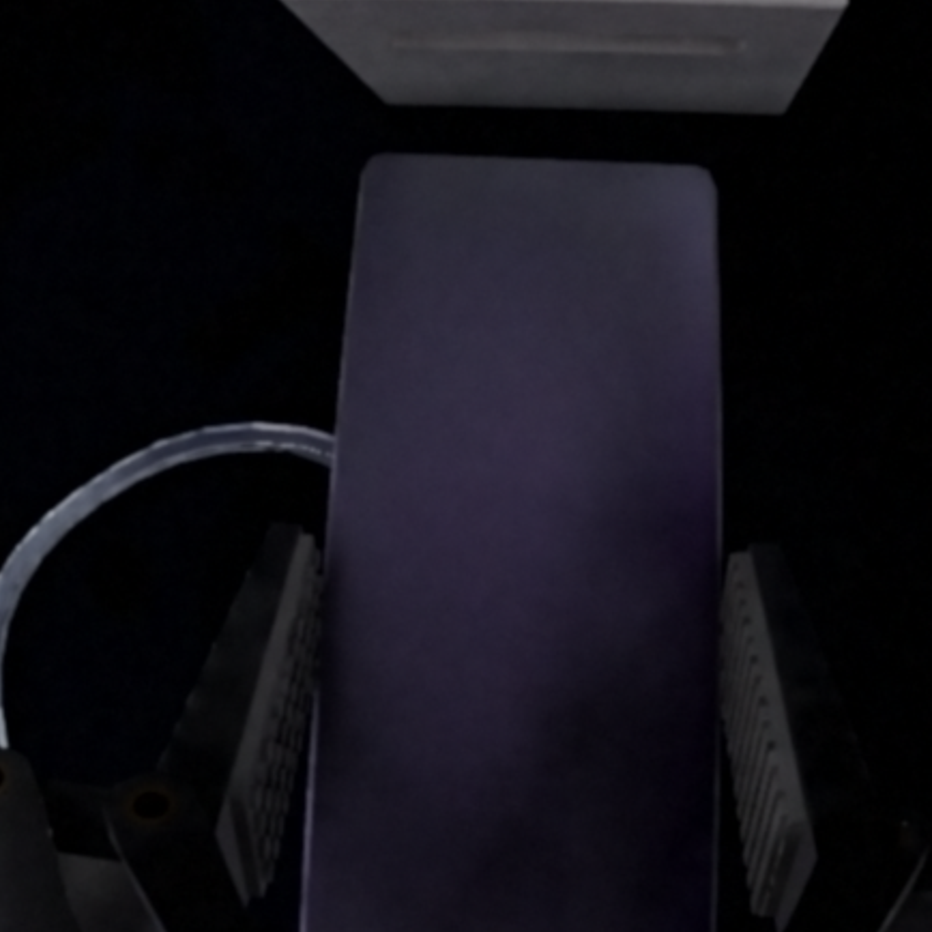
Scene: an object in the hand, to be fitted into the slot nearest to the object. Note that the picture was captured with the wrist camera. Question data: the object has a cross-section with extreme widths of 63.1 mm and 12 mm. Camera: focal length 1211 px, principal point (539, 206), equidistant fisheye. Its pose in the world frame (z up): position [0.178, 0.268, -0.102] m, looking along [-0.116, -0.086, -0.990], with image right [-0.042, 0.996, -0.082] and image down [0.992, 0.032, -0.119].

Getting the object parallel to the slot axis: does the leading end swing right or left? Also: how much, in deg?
0°

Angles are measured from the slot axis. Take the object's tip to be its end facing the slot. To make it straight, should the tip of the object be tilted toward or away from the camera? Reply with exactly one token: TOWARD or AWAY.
TOWARD

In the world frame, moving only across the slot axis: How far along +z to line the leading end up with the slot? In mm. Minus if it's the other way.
11

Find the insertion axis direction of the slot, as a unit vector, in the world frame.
[-1.00, 0.00, 0.00]

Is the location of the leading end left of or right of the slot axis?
Left

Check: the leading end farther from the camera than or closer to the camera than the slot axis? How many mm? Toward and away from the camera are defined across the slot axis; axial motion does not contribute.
11 mm farther

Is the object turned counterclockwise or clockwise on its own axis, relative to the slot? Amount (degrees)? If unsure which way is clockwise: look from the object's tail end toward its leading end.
5° clockwise

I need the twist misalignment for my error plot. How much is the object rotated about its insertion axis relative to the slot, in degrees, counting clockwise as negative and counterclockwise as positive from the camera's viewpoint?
-5°

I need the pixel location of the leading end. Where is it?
(539, 165)

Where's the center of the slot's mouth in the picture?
(561, 41)

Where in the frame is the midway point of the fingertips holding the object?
(523, 581)

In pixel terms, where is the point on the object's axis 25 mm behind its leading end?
(534, 295)

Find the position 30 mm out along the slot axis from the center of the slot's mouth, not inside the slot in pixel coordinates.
(554, 213)

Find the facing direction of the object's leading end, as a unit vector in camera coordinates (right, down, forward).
[0.04, -0.90, 0.43]

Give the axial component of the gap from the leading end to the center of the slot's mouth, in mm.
20

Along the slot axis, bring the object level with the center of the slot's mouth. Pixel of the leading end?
(544, 56)
